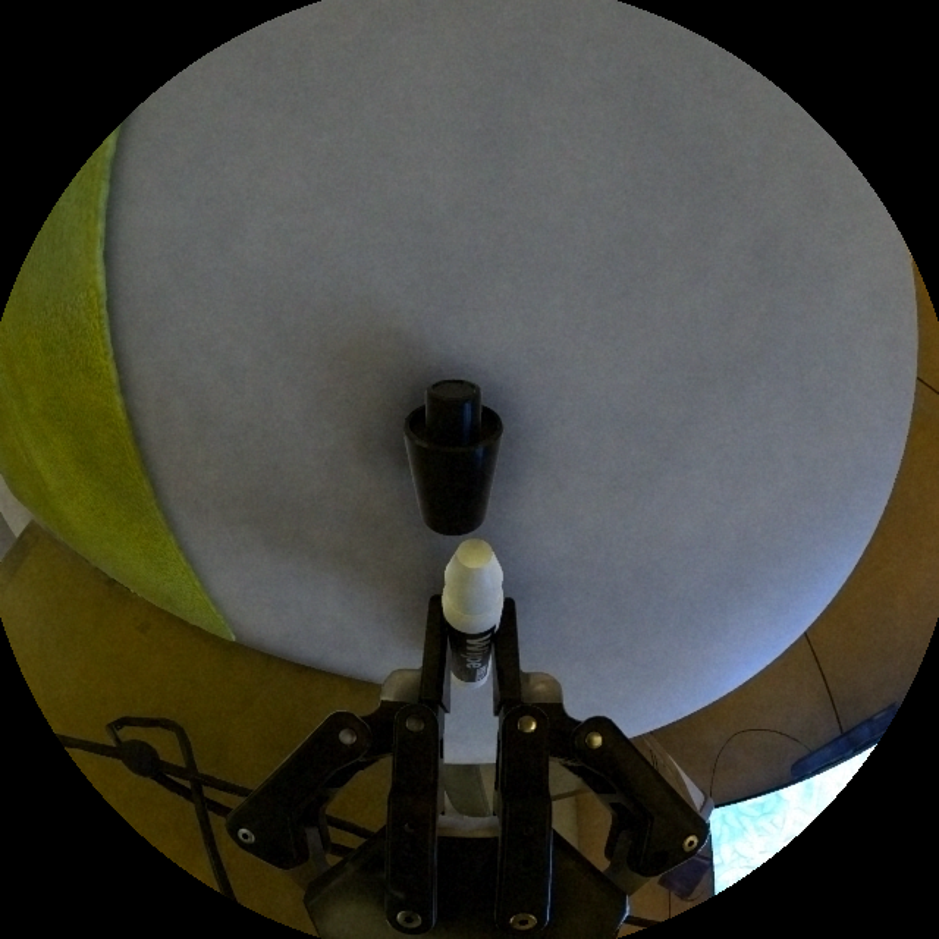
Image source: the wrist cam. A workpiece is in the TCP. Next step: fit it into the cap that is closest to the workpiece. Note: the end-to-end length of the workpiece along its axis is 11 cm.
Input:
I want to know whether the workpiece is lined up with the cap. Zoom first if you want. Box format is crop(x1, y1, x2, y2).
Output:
crop(360, 460, 580, 680)
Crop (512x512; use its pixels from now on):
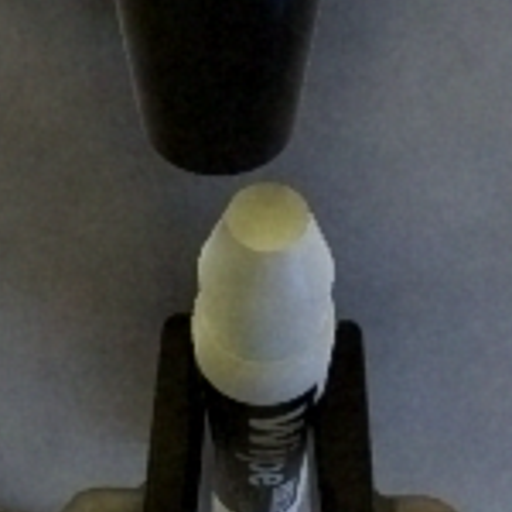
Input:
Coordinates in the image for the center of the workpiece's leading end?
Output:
(268, 215)
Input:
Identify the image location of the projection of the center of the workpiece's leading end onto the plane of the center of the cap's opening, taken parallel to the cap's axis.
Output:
(270, 181)
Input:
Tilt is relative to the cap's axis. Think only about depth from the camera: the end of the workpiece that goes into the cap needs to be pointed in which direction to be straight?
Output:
Away from the camera
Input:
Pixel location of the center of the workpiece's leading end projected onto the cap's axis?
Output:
(218, 152)
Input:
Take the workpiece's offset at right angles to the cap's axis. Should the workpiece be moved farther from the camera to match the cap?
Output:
Yes
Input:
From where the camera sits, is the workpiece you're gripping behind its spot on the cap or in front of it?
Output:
In front
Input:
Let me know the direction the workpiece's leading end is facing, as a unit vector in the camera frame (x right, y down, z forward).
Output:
[0.01, -0.75, -0.67]
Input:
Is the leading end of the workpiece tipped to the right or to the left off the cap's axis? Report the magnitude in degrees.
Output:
Left, 1°
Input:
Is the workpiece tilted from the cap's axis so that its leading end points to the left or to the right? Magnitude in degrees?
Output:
Left, 1°
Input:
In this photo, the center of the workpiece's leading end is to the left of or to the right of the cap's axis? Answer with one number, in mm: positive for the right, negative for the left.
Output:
5
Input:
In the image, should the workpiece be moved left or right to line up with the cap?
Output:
Left
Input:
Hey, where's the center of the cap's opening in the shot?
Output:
(218, 117)
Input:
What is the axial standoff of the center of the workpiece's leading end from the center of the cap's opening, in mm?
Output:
5 mm
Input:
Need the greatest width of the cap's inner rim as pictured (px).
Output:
148 px
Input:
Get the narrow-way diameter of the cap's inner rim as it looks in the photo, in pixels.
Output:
105 px
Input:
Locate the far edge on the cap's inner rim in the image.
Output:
(221, 68)
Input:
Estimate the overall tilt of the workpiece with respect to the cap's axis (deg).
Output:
4°
